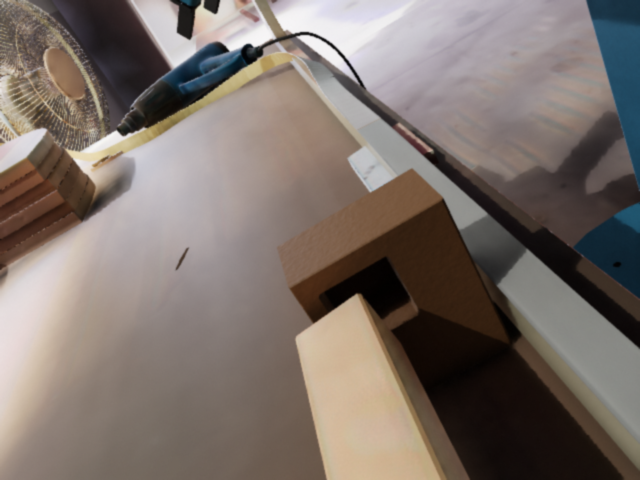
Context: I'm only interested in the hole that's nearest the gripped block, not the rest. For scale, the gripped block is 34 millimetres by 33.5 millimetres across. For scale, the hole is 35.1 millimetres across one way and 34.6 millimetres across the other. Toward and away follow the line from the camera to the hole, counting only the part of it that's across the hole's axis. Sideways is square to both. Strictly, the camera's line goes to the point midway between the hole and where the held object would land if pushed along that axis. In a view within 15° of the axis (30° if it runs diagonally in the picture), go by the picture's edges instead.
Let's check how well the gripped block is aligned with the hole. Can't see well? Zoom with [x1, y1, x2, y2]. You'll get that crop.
[110, 100, 490, 480]
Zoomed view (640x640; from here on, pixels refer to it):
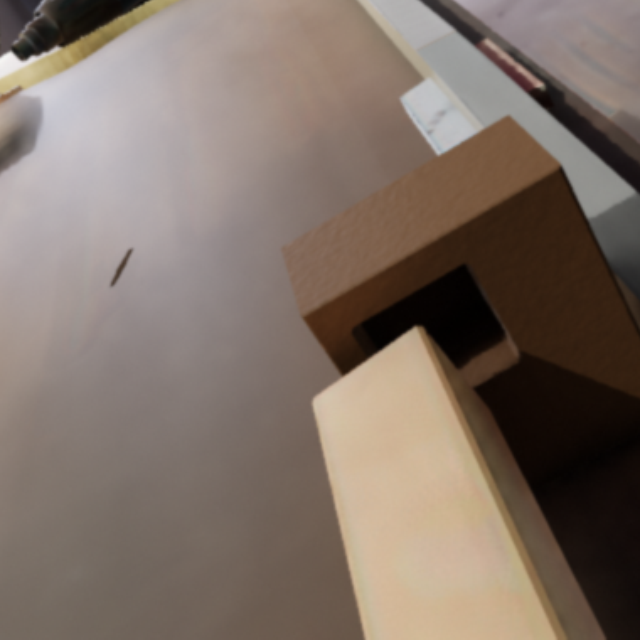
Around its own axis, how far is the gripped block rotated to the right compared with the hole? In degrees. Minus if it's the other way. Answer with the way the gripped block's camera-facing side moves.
-6.6
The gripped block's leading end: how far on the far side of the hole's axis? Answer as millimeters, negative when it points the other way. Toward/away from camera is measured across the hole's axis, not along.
+5.3
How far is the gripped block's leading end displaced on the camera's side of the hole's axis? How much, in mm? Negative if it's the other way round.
-5.3
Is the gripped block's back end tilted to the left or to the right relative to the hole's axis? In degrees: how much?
left, 1.1°
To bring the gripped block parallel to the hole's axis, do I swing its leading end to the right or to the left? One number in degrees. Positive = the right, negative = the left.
-1.1
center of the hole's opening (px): (438, 345)
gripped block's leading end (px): (401, 404)
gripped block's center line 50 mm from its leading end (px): (450, 536)
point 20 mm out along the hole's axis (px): (460, 387)
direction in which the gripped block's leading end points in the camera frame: [-0.16, -0.40, 0.90]
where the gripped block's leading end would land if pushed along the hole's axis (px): (393, 384)
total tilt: 2.0°
